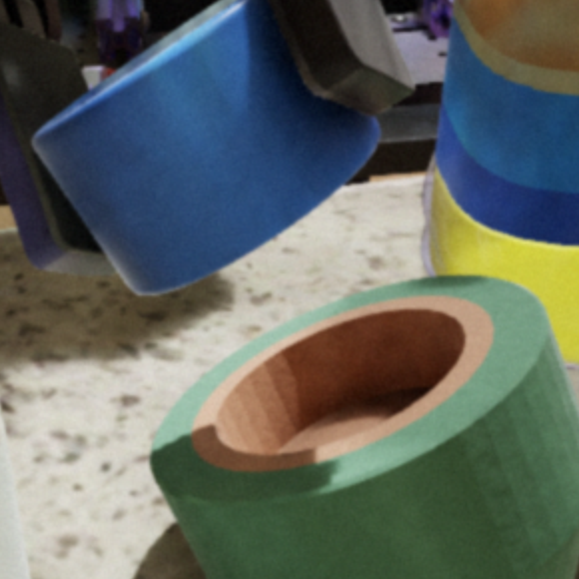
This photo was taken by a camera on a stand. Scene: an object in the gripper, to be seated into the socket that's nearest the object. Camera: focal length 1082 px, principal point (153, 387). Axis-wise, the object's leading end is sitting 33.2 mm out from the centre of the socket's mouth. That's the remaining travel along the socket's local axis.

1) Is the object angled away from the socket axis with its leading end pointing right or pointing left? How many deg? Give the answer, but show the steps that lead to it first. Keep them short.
Leading end at (255, 214)
20 mm back along its center line: (179, 93)
If it were straight, that would be at (197, 83)
The difference has a component of 20.6 px left
At about 7.37 px/mm, that's 20.6 / 7.37 = 2.8 mm
Its rear end leans asin(2.8 / 20) = 8° that way, so its leading end points right
=> 8 degrees right

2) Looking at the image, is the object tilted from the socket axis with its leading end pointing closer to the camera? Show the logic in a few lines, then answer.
If it were straight, the object would be seen about 75° from end-on
It's seen about 78° from end-on
Its rear end leans 78 - 75 = 3° farther from the camera, so its leading end points closer to the camera
=> Yes

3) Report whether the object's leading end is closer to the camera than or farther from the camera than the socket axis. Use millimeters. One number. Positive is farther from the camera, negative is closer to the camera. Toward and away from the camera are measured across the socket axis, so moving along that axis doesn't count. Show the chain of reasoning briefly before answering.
Leading end at (255, 214), socket at (335, 377)
Gap along the axis ≈ 33.2 mm
Pushed straight in, it lands at (340, 406)
Its miss has a component of 28.9 px closer to the camera
Scale that way ≈ 2.65 px/mm
Offset = 28.9 / 2.65 = 10.9 mm
=> -10.9
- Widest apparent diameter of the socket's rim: 266 px
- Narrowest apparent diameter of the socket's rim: 109 px
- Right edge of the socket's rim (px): (461, 322)
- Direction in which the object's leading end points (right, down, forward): [0.55, 0.78, 0.29]
